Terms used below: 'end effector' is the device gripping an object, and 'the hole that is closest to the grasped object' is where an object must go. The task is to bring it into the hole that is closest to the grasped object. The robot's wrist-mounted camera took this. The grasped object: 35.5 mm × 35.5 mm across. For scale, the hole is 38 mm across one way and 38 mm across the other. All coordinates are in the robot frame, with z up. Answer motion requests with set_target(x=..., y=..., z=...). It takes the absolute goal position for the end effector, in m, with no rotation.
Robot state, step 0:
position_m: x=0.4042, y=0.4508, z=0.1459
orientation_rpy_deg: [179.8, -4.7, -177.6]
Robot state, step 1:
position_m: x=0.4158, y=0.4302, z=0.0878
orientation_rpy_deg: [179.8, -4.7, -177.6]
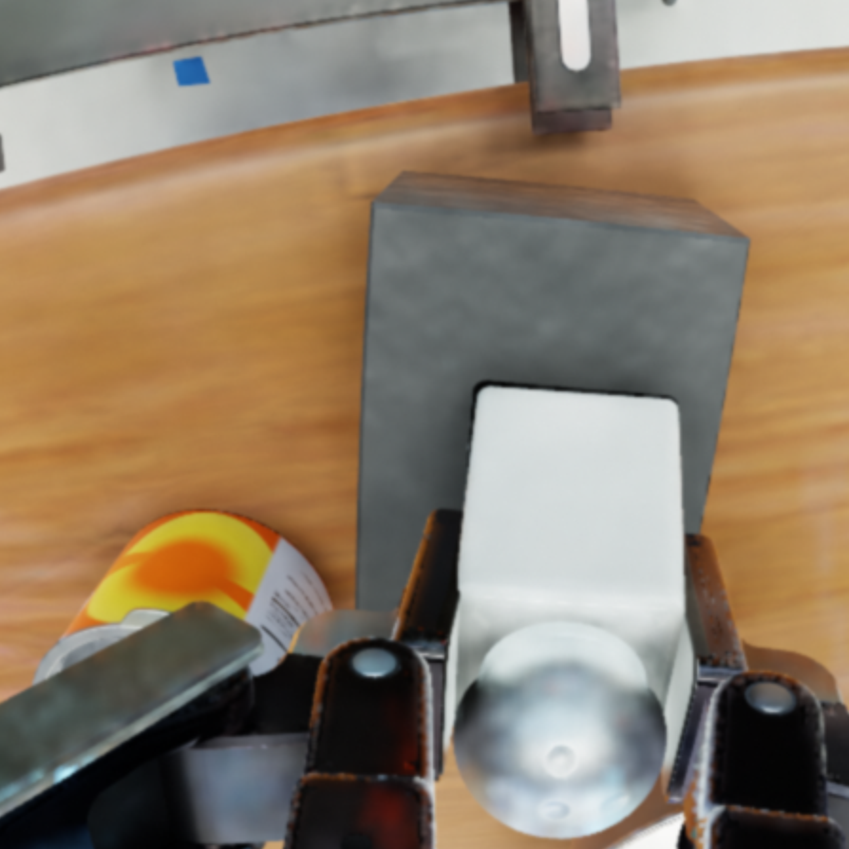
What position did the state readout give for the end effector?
x=0.4158, y=0.4302, z=0.0878
